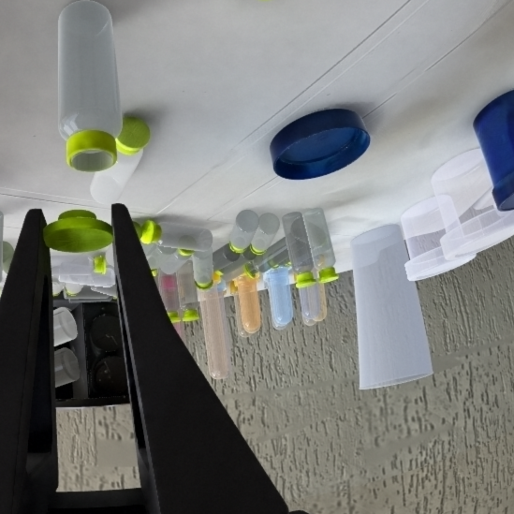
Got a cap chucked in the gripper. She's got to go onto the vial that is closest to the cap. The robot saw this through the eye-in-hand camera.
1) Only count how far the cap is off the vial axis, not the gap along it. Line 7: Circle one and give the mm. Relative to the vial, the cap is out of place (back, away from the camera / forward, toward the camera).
Forward, toward the camera, 5.2 mm

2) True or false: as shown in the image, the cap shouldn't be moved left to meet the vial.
True

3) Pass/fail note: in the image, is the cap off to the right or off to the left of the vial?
Off to the left

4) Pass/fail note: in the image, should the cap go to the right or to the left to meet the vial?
To the right
